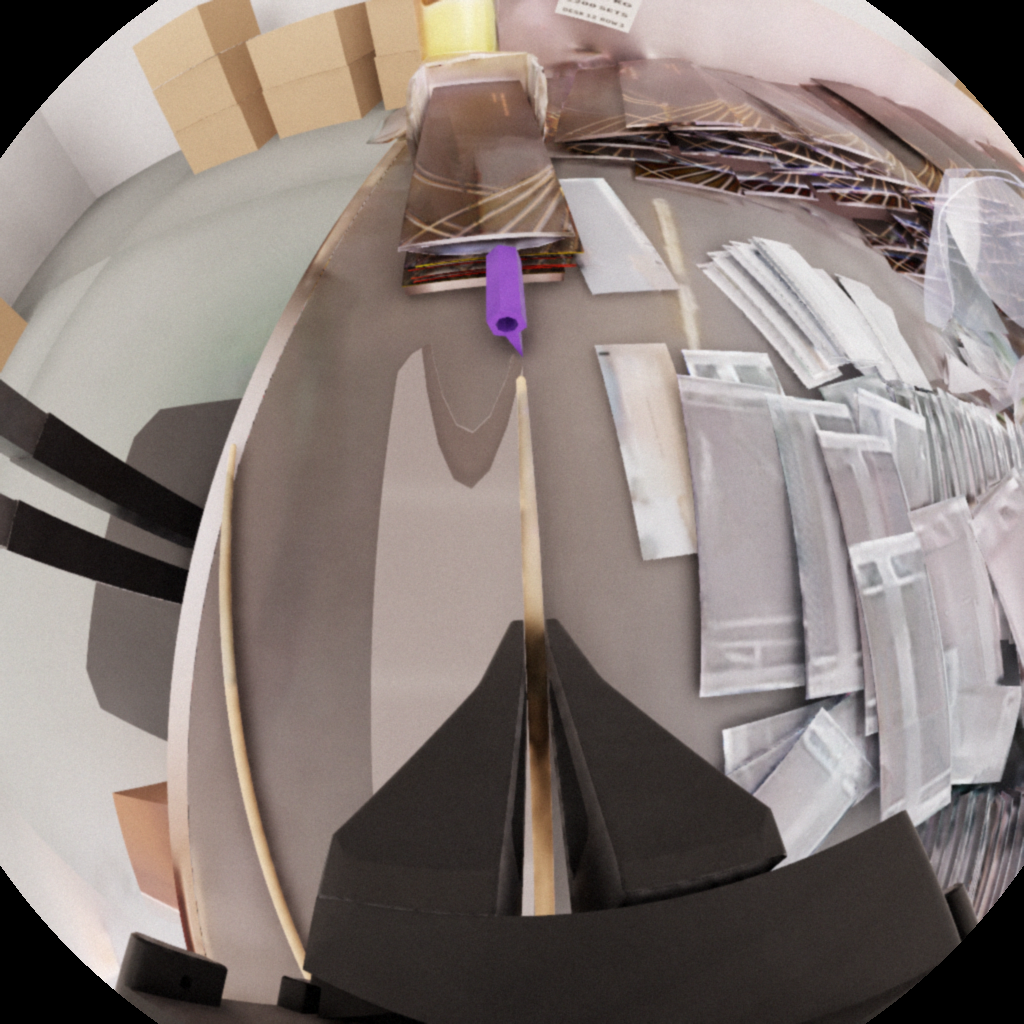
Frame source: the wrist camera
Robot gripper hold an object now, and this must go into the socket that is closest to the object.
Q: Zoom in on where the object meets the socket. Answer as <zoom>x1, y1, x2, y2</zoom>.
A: <zoom>430, 270, 610, 450</zoom>
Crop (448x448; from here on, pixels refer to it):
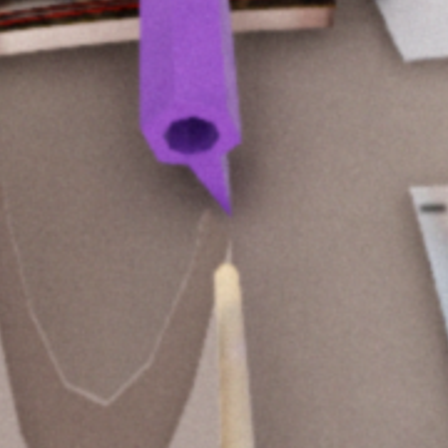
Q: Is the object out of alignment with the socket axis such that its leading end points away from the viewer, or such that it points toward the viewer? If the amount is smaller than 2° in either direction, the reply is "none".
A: away
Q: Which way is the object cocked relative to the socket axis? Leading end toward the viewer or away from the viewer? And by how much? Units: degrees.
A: 5° away
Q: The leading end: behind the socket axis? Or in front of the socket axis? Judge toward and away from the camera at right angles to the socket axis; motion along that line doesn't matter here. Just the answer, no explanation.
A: in front
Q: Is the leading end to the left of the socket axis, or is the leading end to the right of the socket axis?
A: right
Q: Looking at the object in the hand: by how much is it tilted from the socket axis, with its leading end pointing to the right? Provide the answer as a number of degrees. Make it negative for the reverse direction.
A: 0
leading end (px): x=226, y=268
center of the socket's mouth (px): x=191, y=136
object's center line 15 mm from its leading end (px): x=231, y=353
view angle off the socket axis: 46°
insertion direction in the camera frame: [-0.04, -0.94, 0.33]
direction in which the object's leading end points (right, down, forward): [-0.03, -0.91, 0.41]
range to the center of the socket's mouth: 17.0 cm
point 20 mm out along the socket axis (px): x=196, y=234
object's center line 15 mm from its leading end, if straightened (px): x=232, y=358
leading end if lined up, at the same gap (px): x=198, y=277
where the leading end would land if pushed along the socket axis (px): x=216, y=127
